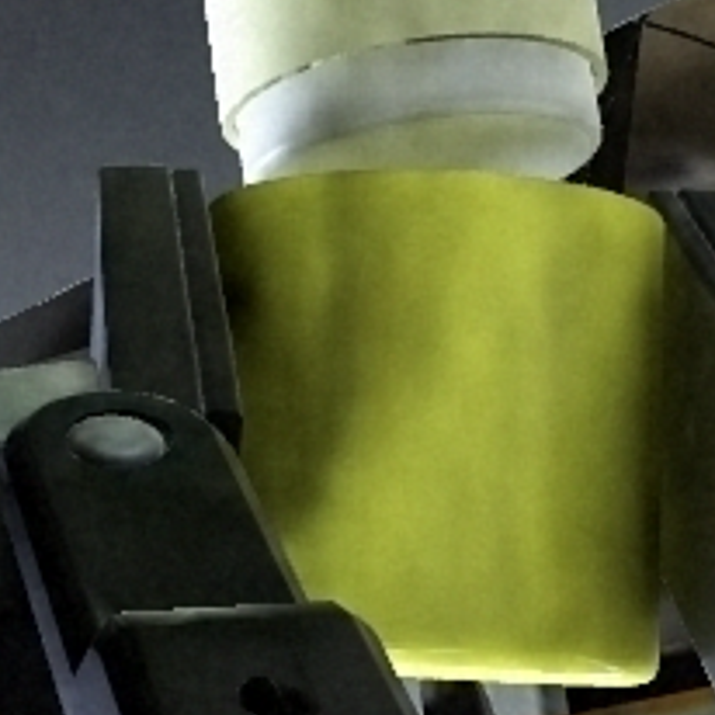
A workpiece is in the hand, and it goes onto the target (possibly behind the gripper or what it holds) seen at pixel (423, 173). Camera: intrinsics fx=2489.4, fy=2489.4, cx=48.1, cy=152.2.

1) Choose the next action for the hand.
Tilt the workpiece's tail end 10° to the right and 4° toward the viewer, pivoting on its leading end. Move the workpiece 4.8 mm away from the viewer. Then guide it straight on.
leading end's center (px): (432, 218)
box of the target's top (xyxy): [248, 110, 604, 227]
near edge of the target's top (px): (415, 116)
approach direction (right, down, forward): [-0.09, -0.94, 0.32]
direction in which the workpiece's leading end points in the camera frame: [0.06, -0.97, 0.22]
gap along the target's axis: 4.8 mm
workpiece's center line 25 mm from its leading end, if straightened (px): (488, 591)
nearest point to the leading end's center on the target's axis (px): (433, 238)
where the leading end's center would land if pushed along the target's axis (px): (422, 151)
